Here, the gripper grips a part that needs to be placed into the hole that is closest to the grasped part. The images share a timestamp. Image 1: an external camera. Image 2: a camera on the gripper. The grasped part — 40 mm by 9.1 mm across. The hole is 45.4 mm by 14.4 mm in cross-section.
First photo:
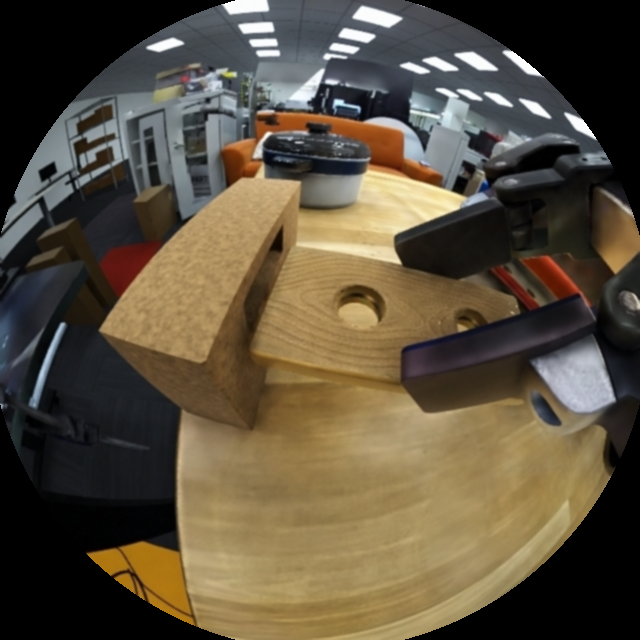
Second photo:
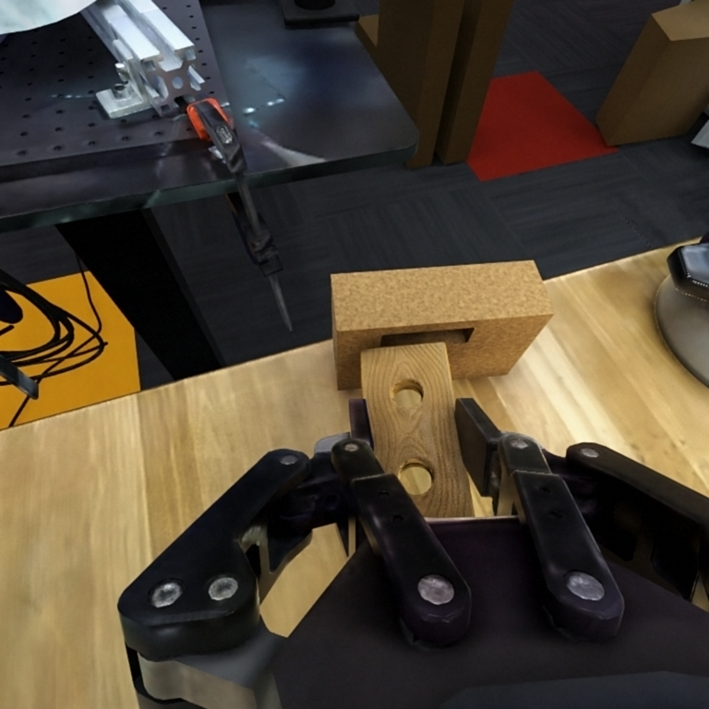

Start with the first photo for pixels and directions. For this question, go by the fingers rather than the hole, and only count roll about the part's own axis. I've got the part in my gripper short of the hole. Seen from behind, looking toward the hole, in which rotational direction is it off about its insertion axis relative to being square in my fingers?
Counter-clockwise

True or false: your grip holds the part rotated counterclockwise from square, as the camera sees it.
True

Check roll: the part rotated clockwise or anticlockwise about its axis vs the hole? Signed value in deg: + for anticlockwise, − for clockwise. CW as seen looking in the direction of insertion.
9

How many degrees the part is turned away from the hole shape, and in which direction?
9° counterclockwise

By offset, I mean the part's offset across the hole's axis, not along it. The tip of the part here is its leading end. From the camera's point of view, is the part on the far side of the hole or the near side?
The near side

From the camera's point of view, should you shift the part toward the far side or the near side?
The far side

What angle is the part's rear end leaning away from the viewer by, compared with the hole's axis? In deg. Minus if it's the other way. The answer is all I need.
-7
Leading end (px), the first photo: (271, 297)
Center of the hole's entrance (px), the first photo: (267, 270)
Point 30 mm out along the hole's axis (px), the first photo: (353, 284)
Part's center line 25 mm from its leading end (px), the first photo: (354, 313)
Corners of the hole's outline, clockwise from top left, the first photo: (283, 222), (282, 251), (249, 336), (242, 304)
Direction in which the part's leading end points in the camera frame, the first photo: [-0.98, -0.19, 0.10]
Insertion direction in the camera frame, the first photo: [-0.99, -0.16, -0.02]
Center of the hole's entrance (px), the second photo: (426, 339)
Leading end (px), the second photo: (402, 349)
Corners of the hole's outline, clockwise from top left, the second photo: (381, 335), (475, 327), (467, 342), (379, 350)
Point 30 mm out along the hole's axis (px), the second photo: (439, 395)
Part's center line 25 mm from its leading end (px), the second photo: (407, 395)
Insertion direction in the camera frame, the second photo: [-0.11, -0.87, 0.49]
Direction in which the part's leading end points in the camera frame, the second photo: [-0.02, -0.83, 0.56]
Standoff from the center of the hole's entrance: 5.0 mm
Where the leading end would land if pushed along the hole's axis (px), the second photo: (400, 340)
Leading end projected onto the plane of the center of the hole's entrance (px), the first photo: (256, 295)
